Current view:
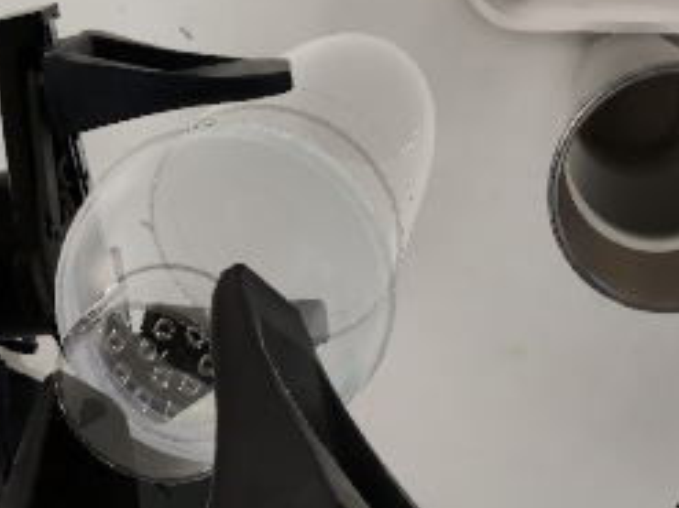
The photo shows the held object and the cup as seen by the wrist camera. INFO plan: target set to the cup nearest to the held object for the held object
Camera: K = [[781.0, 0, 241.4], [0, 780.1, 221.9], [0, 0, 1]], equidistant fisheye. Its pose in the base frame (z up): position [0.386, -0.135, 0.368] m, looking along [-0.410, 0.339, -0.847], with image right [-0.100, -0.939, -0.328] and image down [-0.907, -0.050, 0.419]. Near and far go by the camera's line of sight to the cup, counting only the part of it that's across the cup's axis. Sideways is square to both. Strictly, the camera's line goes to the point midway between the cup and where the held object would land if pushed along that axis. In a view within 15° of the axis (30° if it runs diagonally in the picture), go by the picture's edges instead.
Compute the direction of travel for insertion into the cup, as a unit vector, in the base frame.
[0.00, 0.00, -1.00]
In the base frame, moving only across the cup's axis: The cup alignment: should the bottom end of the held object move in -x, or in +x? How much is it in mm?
7.1 mm -x
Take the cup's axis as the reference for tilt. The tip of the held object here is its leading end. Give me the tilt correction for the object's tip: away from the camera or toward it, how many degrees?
Toward the camera, 11°
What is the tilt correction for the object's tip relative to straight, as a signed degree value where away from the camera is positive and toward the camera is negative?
-11°
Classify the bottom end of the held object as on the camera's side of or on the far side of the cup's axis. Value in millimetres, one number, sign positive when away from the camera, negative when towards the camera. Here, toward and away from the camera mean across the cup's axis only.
-8.3
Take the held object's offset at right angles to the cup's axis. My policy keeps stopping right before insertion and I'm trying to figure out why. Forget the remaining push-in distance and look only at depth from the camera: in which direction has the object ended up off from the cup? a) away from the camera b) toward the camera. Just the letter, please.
b
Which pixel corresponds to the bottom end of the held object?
(243, 267)
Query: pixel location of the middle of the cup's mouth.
(270, 232)
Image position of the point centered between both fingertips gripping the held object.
(163, 349)
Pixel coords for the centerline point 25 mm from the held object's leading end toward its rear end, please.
(218, 300)
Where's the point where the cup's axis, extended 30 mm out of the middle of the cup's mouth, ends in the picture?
(239, 276)
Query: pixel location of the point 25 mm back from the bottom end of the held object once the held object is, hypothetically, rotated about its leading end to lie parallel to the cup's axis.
(210, 314)
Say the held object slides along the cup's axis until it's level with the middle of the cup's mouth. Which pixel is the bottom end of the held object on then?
(281, 212)
